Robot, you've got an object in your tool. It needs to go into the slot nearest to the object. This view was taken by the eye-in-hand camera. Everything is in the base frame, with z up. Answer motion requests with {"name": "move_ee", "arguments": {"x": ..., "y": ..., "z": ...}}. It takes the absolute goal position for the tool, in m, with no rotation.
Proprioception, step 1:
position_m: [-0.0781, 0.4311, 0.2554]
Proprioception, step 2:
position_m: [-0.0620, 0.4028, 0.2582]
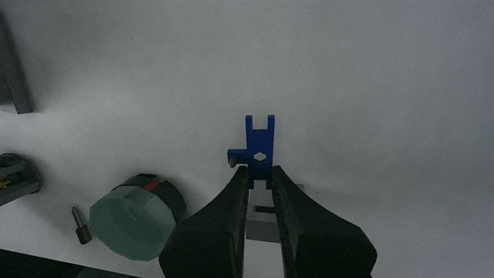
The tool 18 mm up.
{"name": "move_ee", "arguments": {"x": -0.0620, "y": 0.4028, "z": 0.2762}}
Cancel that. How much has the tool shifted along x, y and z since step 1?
[0.0161, -0.0283, 0.0028]
